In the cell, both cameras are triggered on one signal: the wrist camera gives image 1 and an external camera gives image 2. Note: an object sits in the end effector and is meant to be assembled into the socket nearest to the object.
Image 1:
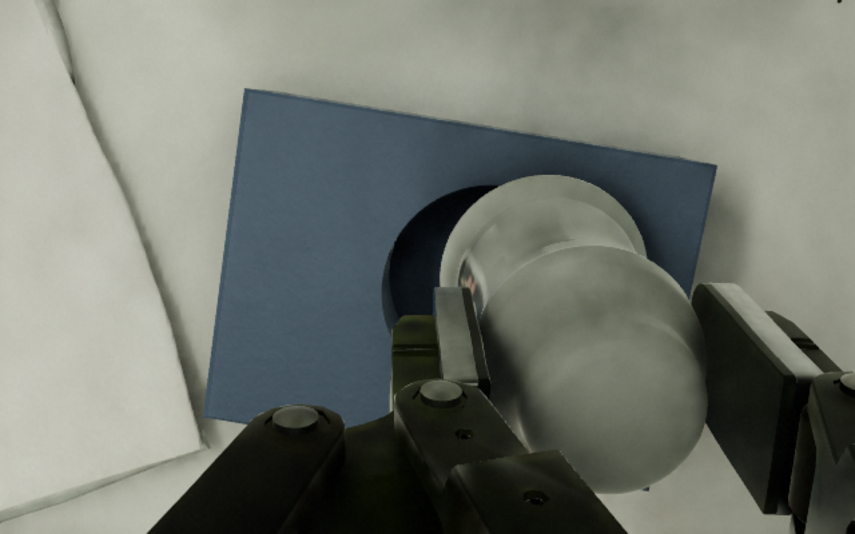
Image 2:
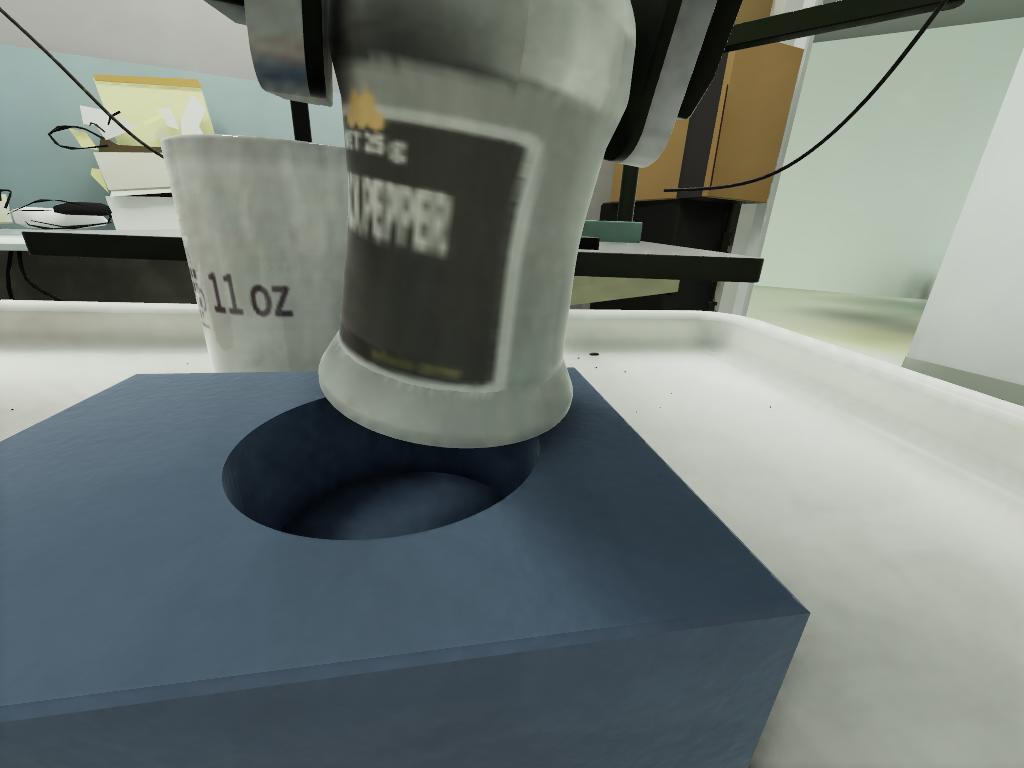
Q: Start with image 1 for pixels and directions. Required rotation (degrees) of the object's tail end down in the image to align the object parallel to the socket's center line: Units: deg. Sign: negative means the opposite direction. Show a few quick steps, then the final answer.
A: Leading end at (542, 275)
50 mm back along its center line: (590, 365)
If it were straight, that would be at (567, 327)
The difference has a component of 38.7 px down in the image
At about 5.86 px/mm, that's 38.7 / 5.86 = 6.6 mm
Its tail end leans asin(6.6 / 50) = 8° that way, so its leading end points up in the image
So: -8

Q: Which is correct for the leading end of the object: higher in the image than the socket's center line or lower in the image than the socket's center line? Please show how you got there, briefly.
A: Leading end at (542, 275), socket at (490, 294)
Gap along the axis ≈ 7.9 mm
Pushed straight in, it lands at (539, 269)
Its miss has a component of 25.5 px up in the image
Scale that way ≈ 4.36 px/mm
Offset = 25.5 / 4.36 = 5.8 mm
So: higher
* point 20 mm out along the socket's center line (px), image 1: (493, 313)
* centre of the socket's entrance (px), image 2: (395, 437)
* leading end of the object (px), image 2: (451, 378)
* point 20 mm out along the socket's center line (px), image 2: (387, 323)
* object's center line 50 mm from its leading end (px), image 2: (487, 42)
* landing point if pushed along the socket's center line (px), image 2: (452, 416)

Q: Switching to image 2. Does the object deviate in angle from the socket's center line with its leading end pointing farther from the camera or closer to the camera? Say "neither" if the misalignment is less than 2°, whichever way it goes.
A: farther

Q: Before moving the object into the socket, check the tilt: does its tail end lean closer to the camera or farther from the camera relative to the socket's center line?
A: closer
